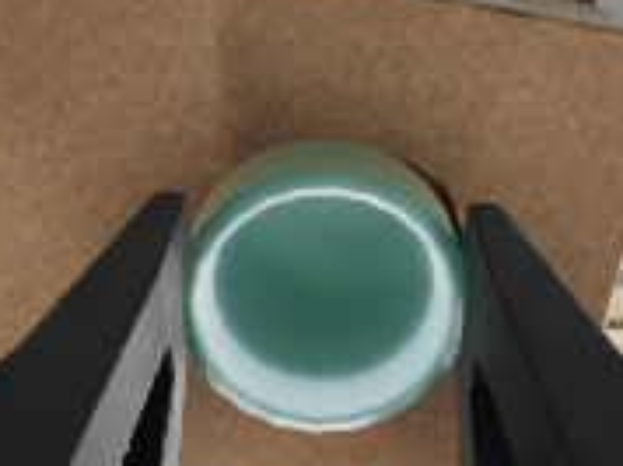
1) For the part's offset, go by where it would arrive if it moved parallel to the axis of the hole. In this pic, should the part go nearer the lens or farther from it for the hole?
Farther

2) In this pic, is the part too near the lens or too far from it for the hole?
Too near

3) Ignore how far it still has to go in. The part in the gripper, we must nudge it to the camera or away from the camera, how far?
Away from the camera, 5.2 mm.

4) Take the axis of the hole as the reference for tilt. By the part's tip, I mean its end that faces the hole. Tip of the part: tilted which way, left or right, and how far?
5° to the right

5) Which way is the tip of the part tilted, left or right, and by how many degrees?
Right, 5 degrees

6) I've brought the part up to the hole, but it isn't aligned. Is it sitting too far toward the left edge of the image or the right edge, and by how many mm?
The left edge, 2.1 mm

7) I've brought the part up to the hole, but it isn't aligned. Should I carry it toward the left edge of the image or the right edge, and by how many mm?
The right edge, 2.1 mm
